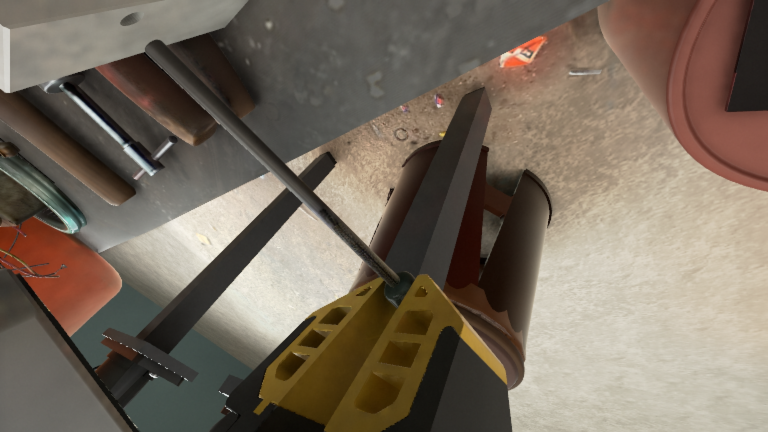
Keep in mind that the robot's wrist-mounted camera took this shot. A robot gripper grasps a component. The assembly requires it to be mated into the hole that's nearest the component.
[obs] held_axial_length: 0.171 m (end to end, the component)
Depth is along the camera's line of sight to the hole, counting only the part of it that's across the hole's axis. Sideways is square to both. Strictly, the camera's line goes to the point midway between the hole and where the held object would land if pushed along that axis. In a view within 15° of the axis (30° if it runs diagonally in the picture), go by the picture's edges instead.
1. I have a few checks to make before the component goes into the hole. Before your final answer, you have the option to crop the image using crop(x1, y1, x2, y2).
crop(50, 0, 270, 220)
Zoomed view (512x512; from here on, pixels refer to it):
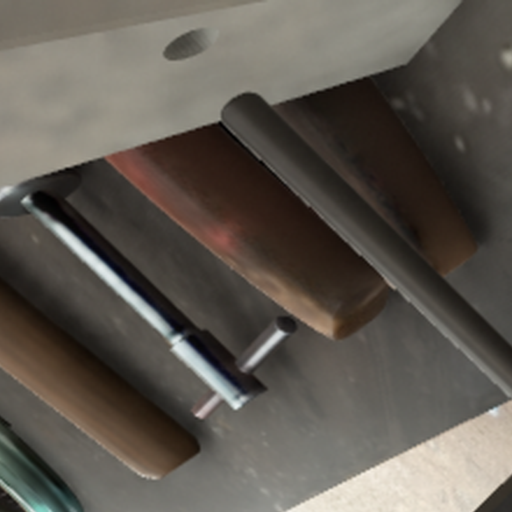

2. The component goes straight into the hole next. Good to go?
No. Tilt the component's tail end 6.4° to the left and 5.6° away from the viewer, pivoting on its leading end. Move the component 4.0 mm away from the viewer. Then guide it straight in.
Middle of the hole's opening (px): (191, 44)
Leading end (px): (236, 104)
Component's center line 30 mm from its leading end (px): (456, 324)
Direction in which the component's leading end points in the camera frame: [-0.59, -0.69, -0.42]
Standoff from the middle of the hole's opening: 7.2 mm
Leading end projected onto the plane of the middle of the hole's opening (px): (176, 32)
